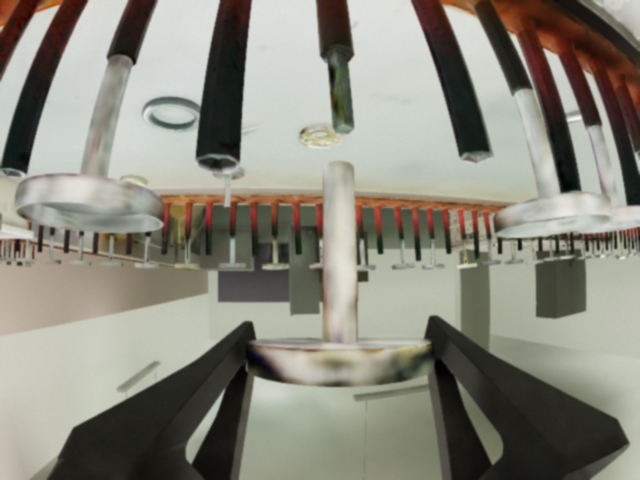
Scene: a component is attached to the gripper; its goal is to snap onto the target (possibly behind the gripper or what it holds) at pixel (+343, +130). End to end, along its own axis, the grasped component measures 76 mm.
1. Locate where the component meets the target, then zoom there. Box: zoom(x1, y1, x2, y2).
zoom(240, 110, 420, 290)
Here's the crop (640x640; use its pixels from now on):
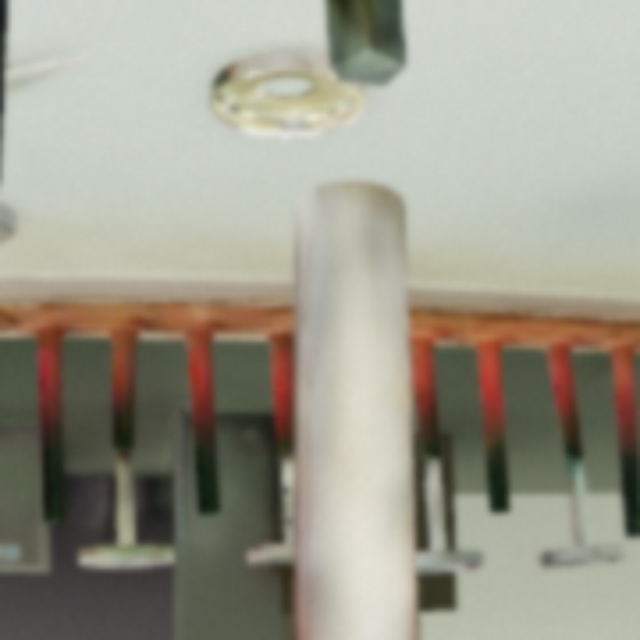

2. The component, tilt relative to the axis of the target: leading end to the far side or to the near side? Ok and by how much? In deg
8 deg to the far side

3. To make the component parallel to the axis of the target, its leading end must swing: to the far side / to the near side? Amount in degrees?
8 deg to the near side

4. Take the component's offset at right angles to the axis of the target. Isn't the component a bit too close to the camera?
No

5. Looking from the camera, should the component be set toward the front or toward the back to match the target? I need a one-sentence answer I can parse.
It should be set toward the front.

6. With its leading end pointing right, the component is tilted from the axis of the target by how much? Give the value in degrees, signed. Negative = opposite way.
0
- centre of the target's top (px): [368, 73]
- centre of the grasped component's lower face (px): [349, 207]
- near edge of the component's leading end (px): [348, 180]
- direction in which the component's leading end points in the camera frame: [0.00, -0.97, 0.26]
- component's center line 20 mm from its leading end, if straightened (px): [354, 381]
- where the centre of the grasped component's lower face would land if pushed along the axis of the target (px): [345, 79]
